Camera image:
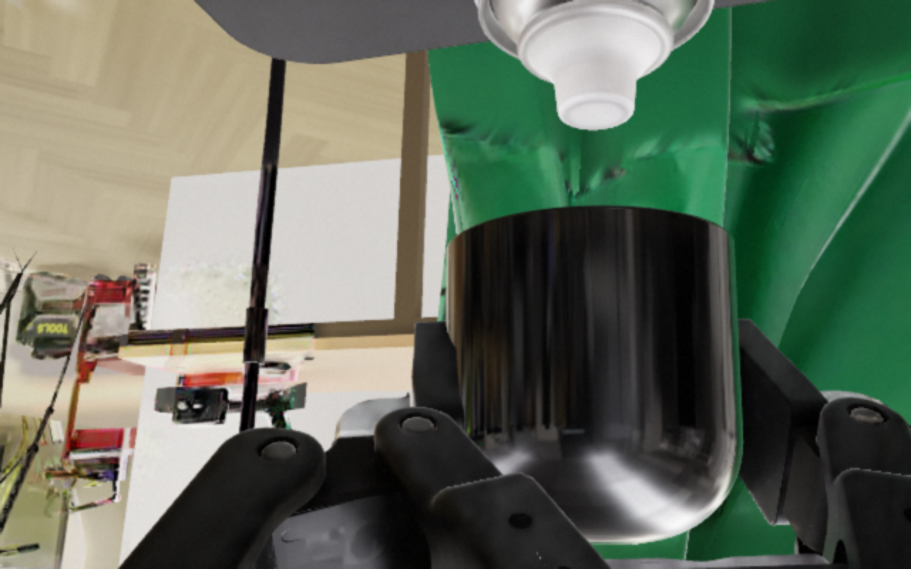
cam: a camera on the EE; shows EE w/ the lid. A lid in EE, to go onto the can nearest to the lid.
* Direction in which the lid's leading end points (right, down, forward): [0.02, -0.97, 0.25]
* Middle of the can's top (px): (595, 115)
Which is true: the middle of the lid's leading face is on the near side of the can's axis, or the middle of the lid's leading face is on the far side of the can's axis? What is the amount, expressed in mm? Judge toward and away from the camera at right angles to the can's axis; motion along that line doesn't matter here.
Near side, 6.5 mm
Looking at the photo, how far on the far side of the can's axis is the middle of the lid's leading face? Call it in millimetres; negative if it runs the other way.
-6.5
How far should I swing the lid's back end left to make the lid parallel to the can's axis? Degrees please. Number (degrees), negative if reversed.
0
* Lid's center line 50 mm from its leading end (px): (593, 524)
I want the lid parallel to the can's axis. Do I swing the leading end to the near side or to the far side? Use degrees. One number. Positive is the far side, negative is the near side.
1
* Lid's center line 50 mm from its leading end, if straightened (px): (591, 524)
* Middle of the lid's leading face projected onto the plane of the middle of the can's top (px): (584, 100)
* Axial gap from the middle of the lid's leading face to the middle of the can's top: 31.6 mm
